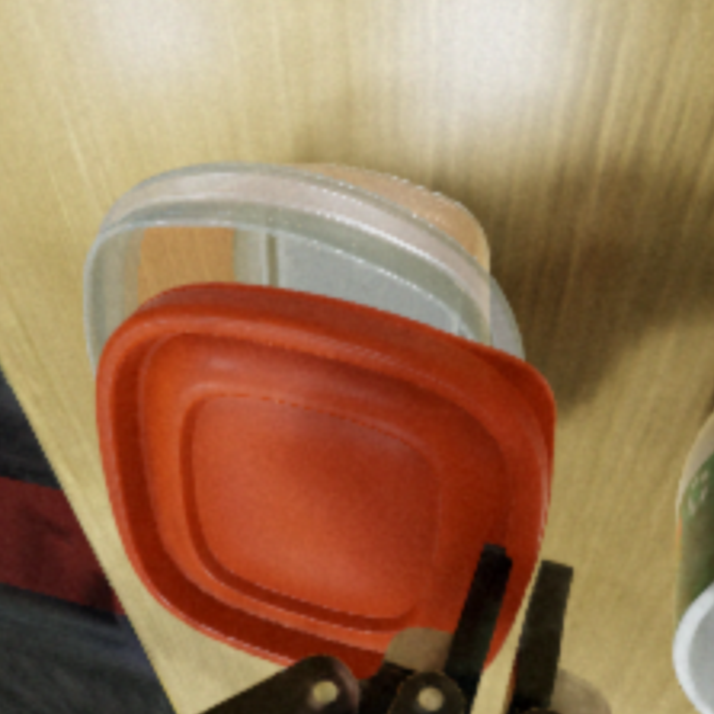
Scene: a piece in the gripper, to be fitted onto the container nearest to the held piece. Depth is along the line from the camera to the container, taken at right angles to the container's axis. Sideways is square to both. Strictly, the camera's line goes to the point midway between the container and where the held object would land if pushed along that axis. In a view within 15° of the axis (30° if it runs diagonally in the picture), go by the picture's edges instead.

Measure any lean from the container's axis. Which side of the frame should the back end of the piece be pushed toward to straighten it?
Right

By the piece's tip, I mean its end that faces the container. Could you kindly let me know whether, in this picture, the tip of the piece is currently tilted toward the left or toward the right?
The tip is tilted toward the right.

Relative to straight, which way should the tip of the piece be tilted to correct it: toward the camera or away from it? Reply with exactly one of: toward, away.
toward

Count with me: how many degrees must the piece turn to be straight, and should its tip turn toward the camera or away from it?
8 degrees, toward the camera.

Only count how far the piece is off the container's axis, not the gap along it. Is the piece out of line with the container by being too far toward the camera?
No

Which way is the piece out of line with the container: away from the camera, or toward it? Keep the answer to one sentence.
It is out of line away from the camera.

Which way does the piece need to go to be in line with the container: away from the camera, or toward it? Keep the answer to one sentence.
It needs to go toward the camera.

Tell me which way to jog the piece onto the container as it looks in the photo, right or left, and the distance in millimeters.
Left, 19.1 millimeters
